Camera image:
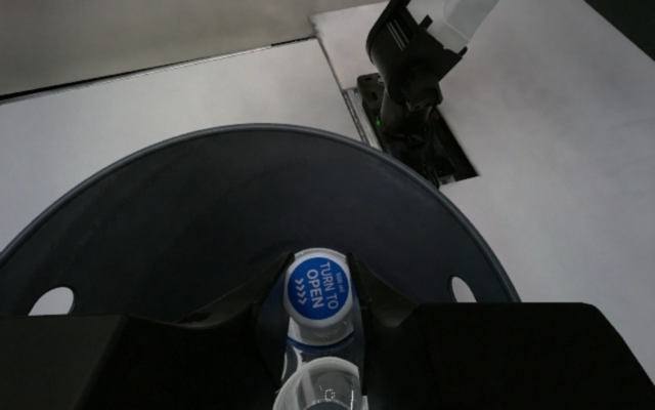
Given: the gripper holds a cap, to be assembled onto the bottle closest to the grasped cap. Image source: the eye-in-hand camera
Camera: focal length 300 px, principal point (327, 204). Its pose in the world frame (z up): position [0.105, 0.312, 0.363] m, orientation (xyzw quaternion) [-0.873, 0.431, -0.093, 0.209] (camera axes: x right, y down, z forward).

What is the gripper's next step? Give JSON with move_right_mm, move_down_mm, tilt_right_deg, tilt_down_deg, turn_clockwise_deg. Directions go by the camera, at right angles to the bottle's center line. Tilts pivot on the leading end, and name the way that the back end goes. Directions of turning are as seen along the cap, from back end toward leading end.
{"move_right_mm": -3.4, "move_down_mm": -9.2, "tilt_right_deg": 1, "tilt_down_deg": 1, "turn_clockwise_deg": 0}
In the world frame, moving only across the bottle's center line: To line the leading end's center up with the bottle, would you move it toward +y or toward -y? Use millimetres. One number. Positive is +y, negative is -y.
8
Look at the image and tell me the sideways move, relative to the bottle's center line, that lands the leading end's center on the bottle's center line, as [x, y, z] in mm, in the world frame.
[5.2, 8.3, 0.0]
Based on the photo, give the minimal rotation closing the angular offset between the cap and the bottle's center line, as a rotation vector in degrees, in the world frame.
[1, 0, 0]
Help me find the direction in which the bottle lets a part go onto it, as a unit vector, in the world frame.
[0.00, 0.00, -1.00]
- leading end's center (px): (320, 294)
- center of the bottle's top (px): (313, 275)
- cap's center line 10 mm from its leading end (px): (319, 290)
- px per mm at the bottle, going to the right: 2.1
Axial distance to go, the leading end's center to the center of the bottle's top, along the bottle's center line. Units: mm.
Can't tell exactly from nearly end-on: probably 0 to 16 mm. A look from the side would help.
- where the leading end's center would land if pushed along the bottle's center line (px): (320, 295)
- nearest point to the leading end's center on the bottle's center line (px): (313, 274)
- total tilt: 1°
